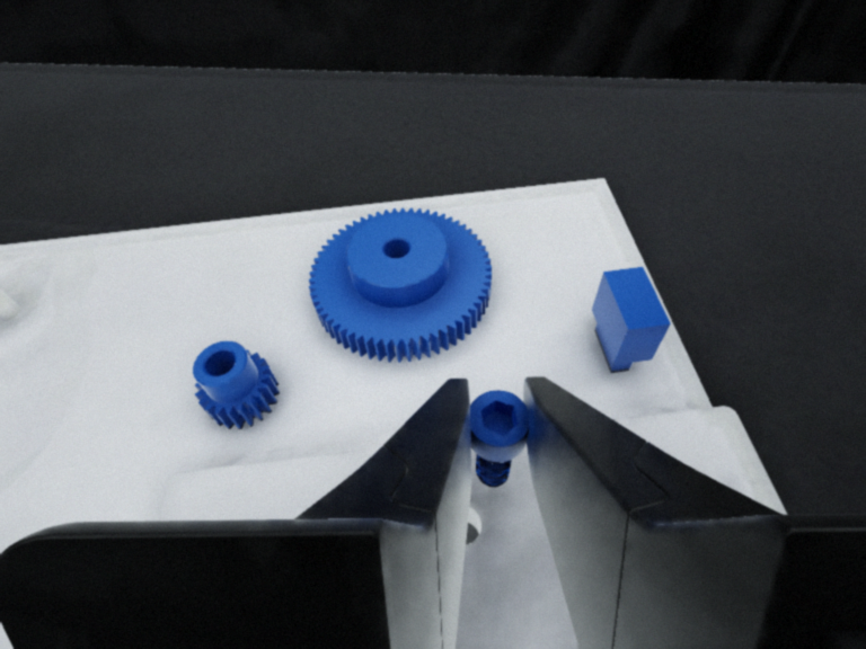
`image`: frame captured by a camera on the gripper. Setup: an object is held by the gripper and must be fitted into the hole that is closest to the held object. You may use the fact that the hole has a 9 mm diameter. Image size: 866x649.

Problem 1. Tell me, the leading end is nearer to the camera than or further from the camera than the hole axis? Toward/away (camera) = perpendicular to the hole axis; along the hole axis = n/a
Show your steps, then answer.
Leading end at [492, 470], hole at [462, 524]
Gap along the axis ≈ 8.1 mm
Pushed straight in, it lands at [491, 482]
Its miss has a component of 44.4 px further from the camera
Scale that way ≈ 4.12 px/mm
Offset = 44.4 / 4.12 = 10.8 mm
Answer: further

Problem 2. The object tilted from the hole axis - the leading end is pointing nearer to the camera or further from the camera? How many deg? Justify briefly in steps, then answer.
Leading end at [492, 470]
20 mm back along its center line: [496, 434]
If it were straight, that would be at [496, 435]
The difference has a component of 0.9 px further from the camera
At about 4.5 px/mm, that's 0.9 / 4.5 = 0.2 mm
Its top leans asin(0.2 / 20) = 1° that way, so its leading end points nearer to the camera
Answer: 1° nearer
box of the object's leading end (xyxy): [475, 454, 509, 487]
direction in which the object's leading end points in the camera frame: [0.05, 0.60, 0.80]
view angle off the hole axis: 15°
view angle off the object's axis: 21°
